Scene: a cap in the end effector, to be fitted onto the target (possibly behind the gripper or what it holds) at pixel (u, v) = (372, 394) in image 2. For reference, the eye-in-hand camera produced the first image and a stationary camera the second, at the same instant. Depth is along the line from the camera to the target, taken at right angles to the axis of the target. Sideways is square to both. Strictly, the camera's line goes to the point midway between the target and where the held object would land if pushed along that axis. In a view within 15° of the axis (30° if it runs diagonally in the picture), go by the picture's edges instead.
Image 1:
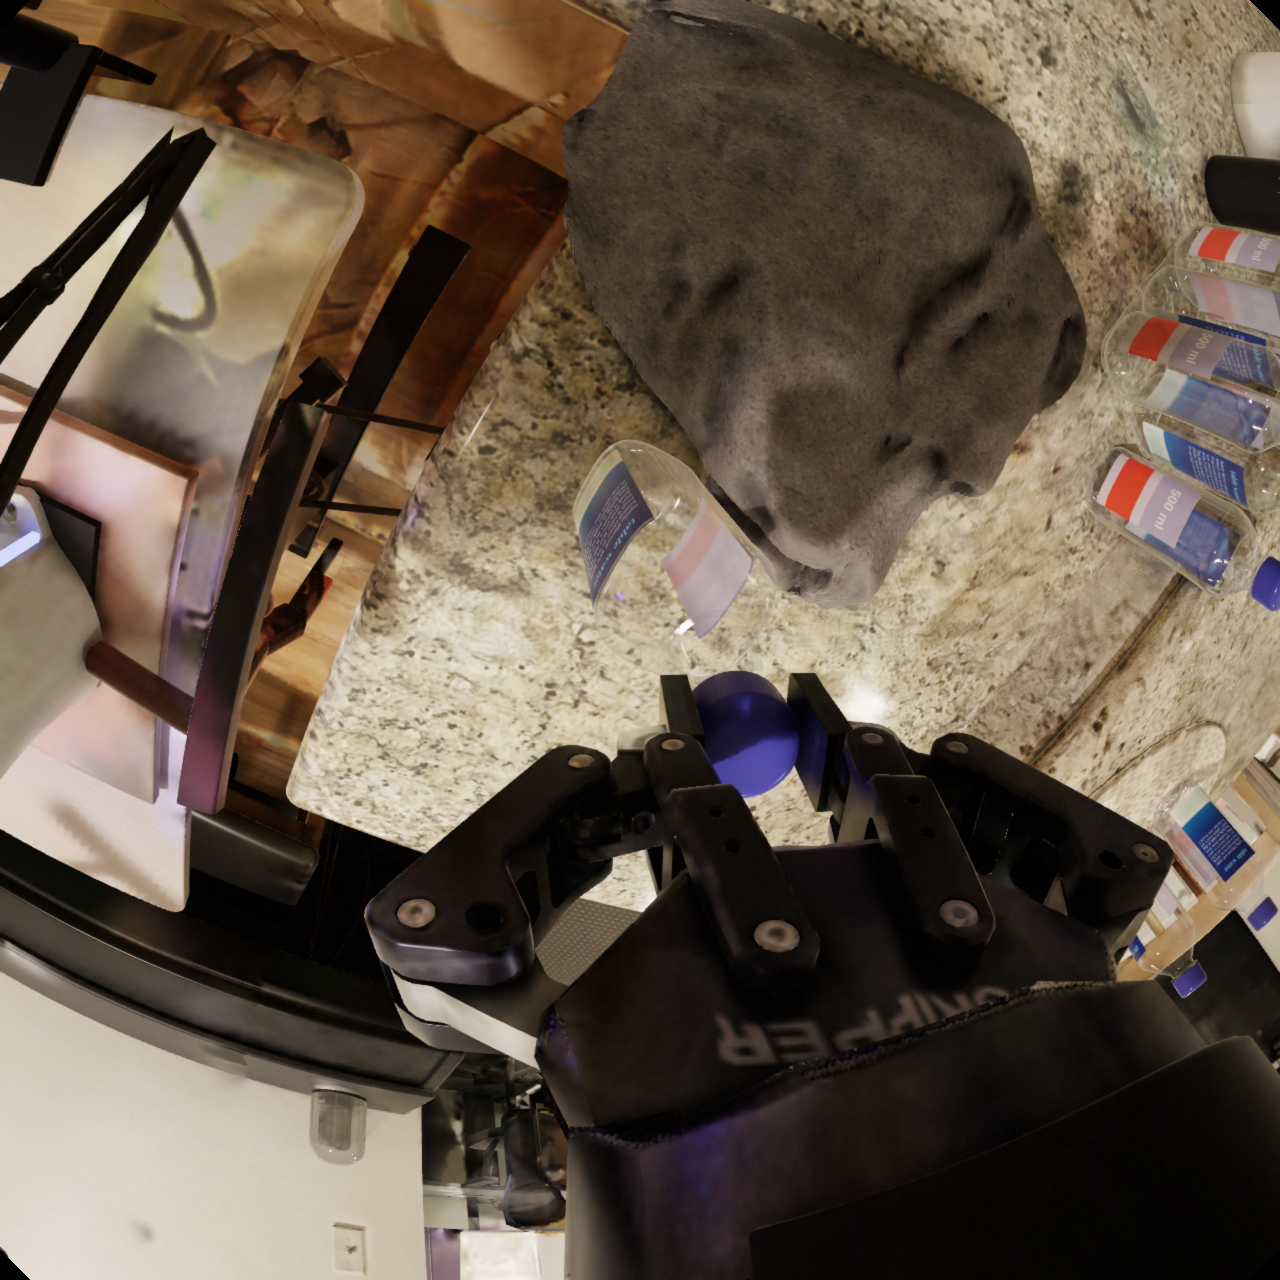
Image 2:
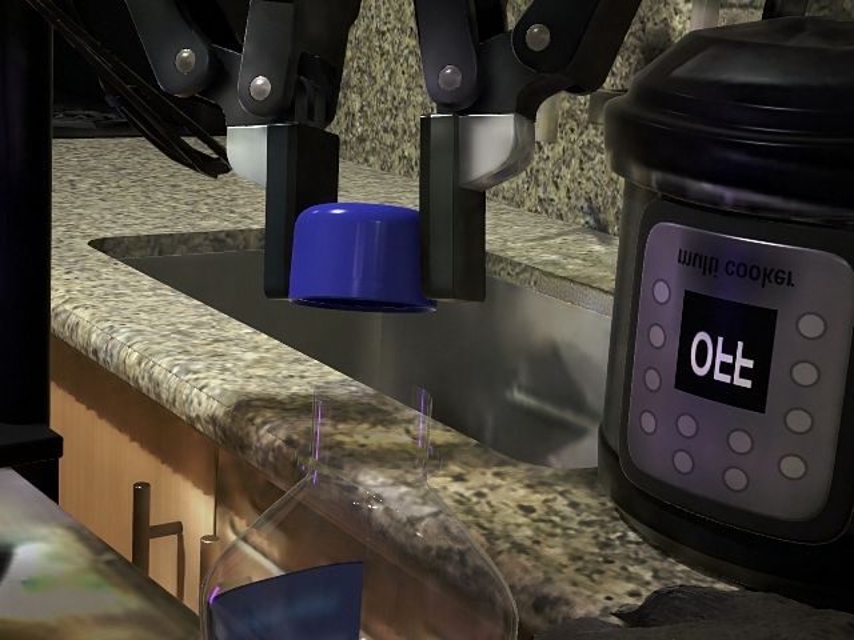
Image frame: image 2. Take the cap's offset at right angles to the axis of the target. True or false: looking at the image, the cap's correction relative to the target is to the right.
True
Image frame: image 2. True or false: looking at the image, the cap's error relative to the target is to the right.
False
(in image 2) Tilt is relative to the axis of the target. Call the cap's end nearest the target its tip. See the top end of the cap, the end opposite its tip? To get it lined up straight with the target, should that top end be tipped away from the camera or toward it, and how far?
Toward the camera, 18 degrees.
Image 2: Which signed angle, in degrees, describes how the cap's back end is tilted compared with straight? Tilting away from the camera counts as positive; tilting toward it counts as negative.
+18°
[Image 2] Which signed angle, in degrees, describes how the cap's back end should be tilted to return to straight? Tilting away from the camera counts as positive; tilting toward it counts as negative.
-18°
